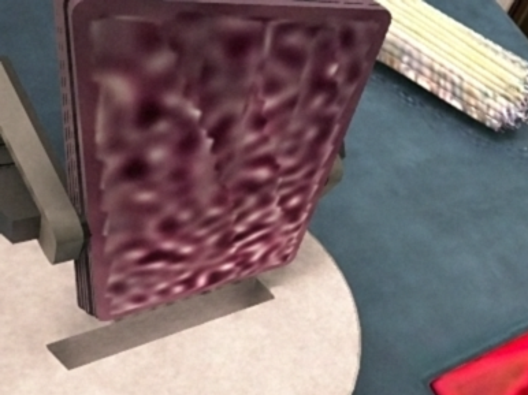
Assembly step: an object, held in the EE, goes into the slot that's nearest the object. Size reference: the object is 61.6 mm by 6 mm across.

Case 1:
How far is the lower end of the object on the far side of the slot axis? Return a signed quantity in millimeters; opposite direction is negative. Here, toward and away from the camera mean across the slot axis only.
3

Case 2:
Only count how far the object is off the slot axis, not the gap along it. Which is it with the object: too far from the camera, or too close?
Too far from the camera, 3 mm.

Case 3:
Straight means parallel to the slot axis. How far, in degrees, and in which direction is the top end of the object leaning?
4° to the right

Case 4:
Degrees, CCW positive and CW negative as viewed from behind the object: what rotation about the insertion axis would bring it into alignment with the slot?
-2°

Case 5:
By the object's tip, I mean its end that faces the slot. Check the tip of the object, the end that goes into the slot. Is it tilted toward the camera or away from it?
Toward the camera

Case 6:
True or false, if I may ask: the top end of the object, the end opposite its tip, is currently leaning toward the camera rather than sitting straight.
False
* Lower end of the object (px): (196, 286)
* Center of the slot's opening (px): (172, 319)

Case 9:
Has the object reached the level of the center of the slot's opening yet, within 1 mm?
No
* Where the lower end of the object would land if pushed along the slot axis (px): (194, 311)
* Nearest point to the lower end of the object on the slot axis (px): (172, 293)
